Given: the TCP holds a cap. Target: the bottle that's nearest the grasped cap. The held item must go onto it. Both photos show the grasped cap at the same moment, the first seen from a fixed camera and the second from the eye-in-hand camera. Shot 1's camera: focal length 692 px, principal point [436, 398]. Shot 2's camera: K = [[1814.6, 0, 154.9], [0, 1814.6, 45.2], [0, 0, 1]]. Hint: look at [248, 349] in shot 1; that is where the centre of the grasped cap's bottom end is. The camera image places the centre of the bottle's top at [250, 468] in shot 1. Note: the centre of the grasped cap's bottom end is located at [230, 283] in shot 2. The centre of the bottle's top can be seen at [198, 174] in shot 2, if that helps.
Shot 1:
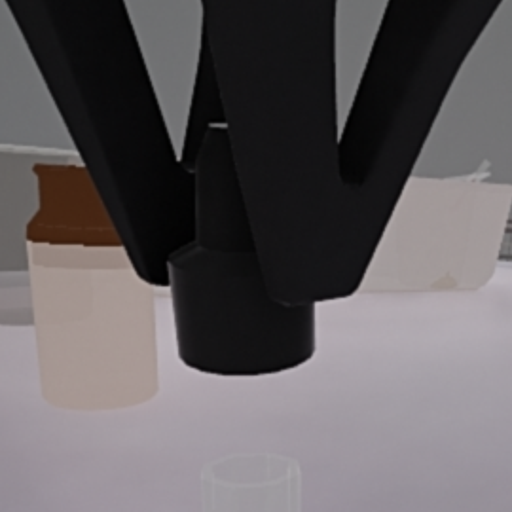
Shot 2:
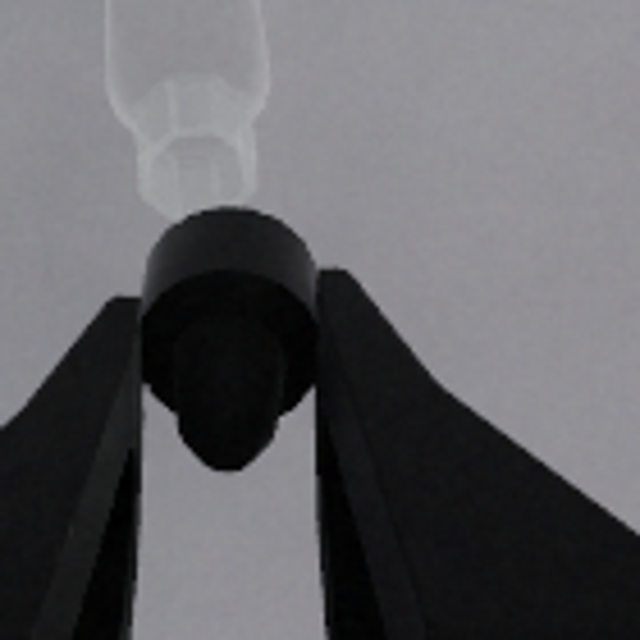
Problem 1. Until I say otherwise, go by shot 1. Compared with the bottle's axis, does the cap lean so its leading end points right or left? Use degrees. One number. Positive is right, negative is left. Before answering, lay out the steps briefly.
Leading end at [248, 349]
20 mm back along its center line: [236, 202]
If it were straight, that would be at [246, 200]
The difference has a component of 9.4 px left
At about 8.07 px/mm, that's 9.4 / 8.07 = 1.2 mm
Its back end leans asin(1.2 / 20) = 3° that way, so its leading end points right
So: +3
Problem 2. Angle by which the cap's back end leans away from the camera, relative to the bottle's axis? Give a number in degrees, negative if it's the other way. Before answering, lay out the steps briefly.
If it were straight, the cap would be seen about 78° from end-on
It's seen about 69° from end-on
Its back end leans 78 - 69 = 9° closer to the camera, so its leading end points farther from the camera
So: -9
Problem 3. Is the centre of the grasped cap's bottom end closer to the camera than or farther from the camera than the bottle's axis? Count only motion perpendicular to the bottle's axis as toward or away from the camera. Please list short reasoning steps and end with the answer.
Shot 1: leading end at [248, 349], bottle at [250, 468]
Shot 2: leading end at [230, 283], bottle at [198, 174]
Let g be the gap along the axis, d the offset away from shot 1's camera, and s the offset to the right in shot 1
s ≈ 0.0 mm
In shot 1 it looks 16.4 mm out along the axis: 0.93 g + 0.37 d = 16.4
In shot 2 it looks 2.3 mm across the axis (right is positive): 0.65 d - 0.76 s = 2.3
Solving: g = 16.2 mm, d = 3.5 mm
So: farther
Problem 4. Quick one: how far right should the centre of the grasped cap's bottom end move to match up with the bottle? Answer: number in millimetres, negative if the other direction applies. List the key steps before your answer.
Leading end at [248, 349], bottle at [250, 468]
Gap along the axis ≈ 16.3 mm
Pushed straight on, it lands at [250, 459]
Its miss has a component of 0.1 px left
Scale that way ≈ 7.24 px/mm
Offset = 0.1 / 7.24 = 0.0 mm
So: 0.0
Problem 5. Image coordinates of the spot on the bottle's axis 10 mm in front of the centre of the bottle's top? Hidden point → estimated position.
[249, 400]
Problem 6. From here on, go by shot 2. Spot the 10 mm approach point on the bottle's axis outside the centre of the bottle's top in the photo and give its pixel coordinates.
[203, 229]
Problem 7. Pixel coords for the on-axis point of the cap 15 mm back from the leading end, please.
[230, 362]
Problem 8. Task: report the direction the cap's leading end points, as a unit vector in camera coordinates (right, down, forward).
[0.04, -0.39, 0.92]
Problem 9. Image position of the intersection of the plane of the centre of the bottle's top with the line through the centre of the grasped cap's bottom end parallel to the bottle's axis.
[220, 191]
